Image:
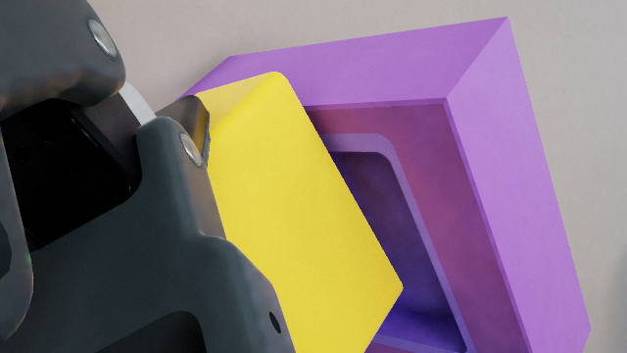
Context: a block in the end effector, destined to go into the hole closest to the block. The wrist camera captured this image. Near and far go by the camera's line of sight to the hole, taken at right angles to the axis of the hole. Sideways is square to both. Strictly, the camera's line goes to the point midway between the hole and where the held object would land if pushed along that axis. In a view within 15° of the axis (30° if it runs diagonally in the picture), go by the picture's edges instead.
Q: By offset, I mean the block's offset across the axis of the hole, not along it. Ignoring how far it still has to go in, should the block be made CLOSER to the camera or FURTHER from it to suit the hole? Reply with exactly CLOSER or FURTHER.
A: FURTHER
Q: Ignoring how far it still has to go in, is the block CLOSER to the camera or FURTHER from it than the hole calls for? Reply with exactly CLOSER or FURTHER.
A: CLOSER
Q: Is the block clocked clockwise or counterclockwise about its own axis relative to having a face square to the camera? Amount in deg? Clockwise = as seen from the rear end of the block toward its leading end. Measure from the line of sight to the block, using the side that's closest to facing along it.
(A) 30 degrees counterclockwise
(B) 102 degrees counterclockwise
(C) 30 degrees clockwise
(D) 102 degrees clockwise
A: C
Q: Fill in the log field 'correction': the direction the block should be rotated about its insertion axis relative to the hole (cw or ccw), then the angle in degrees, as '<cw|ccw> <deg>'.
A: cw 6
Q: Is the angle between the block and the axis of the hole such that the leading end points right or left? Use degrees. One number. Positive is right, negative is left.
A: -1
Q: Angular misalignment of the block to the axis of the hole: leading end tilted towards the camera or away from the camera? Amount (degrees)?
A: 2 degrees away
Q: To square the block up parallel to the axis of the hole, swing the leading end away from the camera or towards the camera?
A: towards
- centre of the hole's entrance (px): [375, 256]
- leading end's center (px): [301, 193]
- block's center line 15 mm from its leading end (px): [265, 235]
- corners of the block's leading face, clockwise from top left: [191, 93], [282, 67], [407, 291], [314, 286]
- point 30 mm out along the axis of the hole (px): [309, 351]
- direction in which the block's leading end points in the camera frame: [0.51, -0.60, 0.61]
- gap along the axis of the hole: 2.8 mm
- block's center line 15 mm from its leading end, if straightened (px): [264, 236]
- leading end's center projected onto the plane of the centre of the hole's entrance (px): [307, 186]
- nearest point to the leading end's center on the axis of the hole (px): [370, 264]
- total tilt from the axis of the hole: 2 degrees
